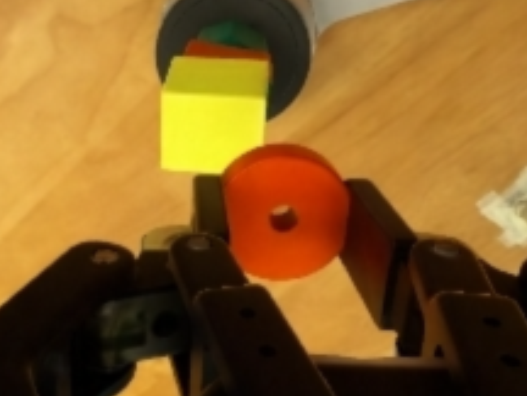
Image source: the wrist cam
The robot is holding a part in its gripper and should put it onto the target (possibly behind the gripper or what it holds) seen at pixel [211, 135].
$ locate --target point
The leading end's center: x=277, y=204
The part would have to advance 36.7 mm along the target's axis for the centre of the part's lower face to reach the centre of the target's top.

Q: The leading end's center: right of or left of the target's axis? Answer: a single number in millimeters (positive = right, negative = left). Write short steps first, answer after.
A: Leading end at x=277, y=204, target at x=211, y=135
Gap along the axis ≈ 36.7 mm
Pushed straight on, it lands at x=276, y=152
Its miss has a component of 66.3 px right
Scale that way ≈ 3.09 px/mm
Offset = 66.3 / 3.09 = 21.5 mm
So: 21.5

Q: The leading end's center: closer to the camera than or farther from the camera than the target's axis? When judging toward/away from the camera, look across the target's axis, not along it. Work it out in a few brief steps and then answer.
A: Leading end at x=277, y=204, target at x=211, y=135
Gap along the axis ≈ 36.7 mm
Pushed straight on, it lands at x=276, y=152
Its miss has a component of 10.2 px farther from the camera
Scale that way ≈ 2.84 px/mm
Offset = 10.2 / 2.84 = 3.6 mm
So: Farther

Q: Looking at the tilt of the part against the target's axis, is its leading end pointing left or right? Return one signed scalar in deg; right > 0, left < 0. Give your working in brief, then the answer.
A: Leading end at x=277, y=204
10 mm back along its center line: x=283, y=221
If it were straight, that would be at x=277, y=221
The difference has a component of 5.7 px right
At about 3.97 px/mm, that's 5.7 / 3.97 = 1.4 mm
Its rear end leans asin(1.4 / 10) = 8° that way, so its leading end points left
So: -8

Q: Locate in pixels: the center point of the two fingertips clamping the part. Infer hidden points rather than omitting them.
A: x=278, y=208

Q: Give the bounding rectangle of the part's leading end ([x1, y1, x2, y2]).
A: [210, 141, 344, 261]
